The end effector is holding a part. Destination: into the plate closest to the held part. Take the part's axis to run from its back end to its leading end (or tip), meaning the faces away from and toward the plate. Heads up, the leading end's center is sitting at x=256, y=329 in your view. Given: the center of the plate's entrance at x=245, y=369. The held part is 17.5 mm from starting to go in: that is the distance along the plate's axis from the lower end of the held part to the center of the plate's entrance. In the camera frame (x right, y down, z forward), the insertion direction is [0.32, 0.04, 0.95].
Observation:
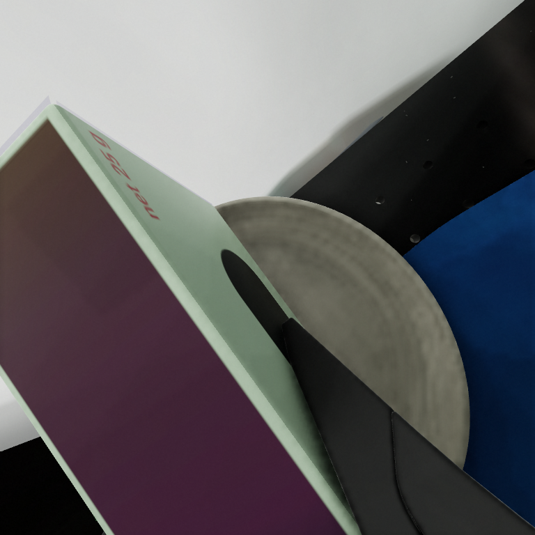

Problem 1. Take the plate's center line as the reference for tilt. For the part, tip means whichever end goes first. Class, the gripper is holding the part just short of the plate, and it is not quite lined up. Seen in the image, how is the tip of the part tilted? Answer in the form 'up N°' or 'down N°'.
up 5°

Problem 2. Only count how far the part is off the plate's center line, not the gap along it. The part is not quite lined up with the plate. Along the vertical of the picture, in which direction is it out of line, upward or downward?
Upward

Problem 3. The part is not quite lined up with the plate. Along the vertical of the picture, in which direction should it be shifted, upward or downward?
Downward

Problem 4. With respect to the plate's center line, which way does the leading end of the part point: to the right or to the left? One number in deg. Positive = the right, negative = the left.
-12
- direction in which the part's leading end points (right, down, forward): [0.12, -0.05, 0.99]
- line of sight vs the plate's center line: 35°
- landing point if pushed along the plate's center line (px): x=268, y=321
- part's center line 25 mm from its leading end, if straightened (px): x=229, y=348
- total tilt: 13°
